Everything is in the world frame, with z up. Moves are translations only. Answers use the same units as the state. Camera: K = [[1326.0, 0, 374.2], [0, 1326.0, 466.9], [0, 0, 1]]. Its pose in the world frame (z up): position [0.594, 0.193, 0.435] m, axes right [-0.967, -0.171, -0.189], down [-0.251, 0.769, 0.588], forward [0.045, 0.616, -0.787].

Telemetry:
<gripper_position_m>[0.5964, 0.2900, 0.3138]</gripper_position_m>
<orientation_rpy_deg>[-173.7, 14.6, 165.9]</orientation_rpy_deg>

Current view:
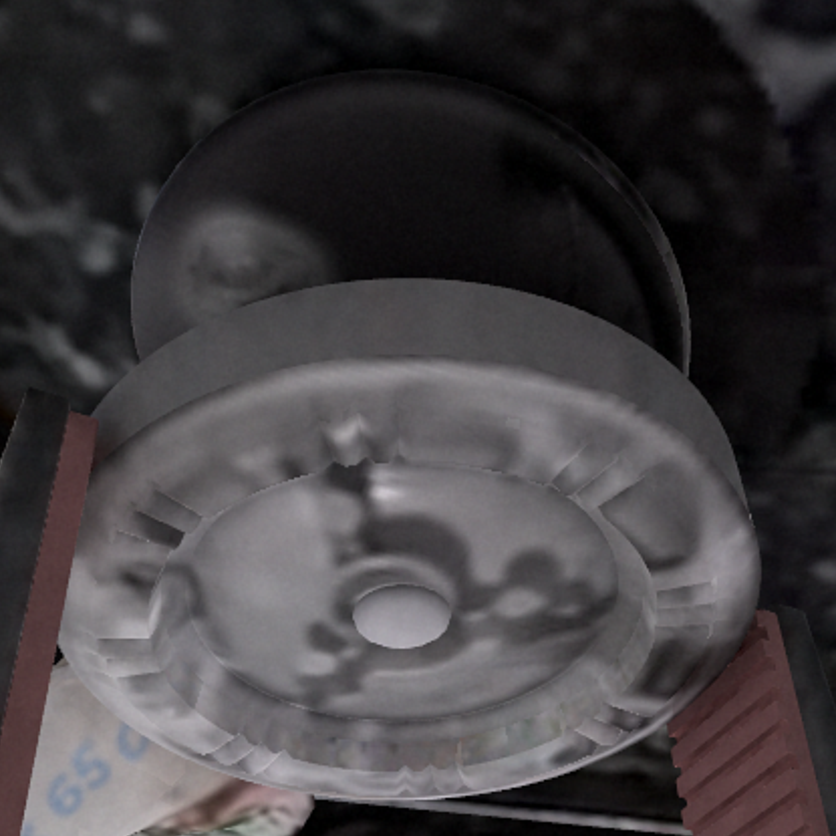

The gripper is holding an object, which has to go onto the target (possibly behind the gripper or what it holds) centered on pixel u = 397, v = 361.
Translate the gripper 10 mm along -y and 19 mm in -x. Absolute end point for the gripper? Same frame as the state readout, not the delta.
[0.5774, 0.2800, 0.3138]
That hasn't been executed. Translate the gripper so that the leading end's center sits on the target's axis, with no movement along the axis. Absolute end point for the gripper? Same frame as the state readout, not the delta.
[0.6023, 0.2789, 0.3138]
